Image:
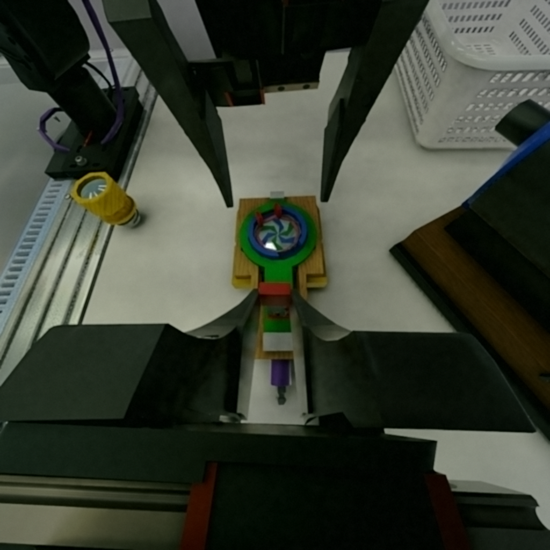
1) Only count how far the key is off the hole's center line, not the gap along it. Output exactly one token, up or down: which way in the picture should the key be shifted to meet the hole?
up

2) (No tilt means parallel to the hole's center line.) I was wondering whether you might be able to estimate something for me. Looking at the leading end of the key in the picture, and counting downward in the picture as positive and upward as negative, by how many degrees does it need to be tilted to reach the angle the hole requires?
-10°

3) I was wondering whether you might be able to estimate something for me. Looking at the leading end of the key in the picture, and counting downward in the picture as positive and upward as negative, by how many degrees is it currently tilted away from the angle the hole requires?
+10°

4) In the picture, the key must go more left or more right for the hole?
More right

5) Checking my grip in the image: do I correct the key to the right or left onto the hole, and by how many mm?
Right, 2.1 mm

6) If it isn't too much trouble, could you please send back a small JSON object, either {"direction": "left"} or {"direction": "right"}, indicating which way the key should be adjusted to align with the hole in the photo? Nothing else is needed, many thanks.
{"direction": "right"}
